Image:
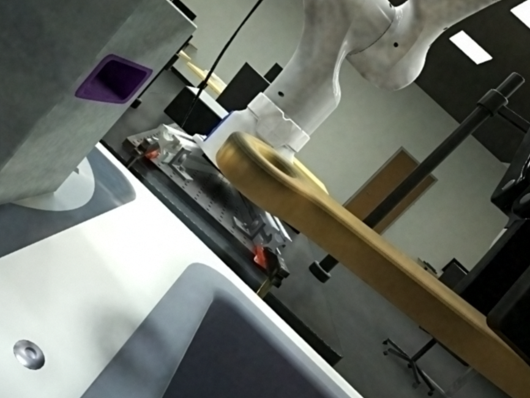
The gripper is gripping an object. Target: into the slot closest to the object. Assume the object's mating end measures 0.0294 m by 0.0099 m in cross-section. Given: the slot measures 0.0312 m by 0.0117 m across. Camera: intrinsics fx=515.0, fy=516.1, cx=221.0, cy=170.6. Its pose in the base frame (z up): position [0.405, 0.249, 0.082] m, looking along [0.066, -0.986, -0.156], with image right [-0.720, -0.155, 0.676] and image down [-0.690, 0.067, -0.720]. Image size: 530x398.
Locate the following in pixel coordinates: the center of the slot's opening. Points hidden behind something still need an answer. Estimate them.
[117, 82]
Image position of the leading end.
[224, 142]
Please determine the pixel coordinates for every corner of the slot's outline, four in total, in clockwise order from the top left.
[110, 58], [148, 72], [124, 101], [80, 94]
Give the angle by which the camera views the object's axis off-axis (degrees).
85.1°
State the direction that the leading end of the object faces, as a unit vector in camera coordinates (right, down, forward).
[-0.77, -0.63, 0.06]
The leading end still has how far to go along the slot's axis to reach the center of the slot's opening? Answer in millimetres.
32.7 mm
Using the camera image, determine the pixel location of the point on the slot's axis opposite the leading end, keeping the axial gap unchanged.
[202, 164]
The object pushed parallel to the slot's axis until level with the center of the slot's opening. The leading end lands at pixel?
[139, 61]
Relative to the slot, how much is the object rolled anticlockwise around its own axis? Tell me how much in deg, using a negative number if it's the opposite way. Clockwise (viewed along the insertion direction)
5.8
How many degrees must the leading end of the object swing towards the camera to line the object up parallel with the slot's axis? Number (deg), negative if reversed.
-0.7
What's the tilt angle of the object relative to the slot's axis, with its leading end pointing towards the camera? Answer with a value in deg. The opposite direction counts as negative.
0.7
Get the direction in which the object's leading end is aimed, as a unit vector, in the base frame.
[1.00, 0.02, -0.08]
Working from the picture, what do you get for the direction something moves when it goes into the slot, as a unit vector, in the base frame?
[1.00, 0.00, 0.00]
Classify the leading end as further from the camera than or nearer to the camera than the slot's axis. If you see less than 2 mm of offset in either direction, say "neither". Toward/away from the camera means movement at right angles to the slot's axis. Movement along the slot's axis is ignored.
neither
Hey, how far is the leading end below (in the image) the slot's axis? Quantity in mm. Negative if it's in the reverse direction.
-8.3
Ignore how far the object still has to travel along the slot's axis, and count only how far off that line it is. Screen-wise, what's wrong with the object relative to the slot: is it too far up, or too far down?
It's too far up on the screen.
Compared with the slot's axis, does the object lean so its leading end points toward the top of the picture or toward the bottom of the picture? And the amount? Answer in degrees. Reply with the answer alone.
Down, 4.7°
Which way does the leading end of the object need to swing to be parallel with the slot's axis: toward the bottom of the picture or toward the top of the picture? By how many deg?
Up, 4.7°
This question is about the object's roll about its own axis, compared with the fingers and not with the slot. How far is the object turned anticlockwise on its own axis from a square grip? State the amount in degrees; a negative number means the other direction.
20.8
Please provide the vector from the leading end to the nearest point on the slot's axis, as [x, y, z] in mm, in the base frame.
[0.0, 1.9, -8.2]
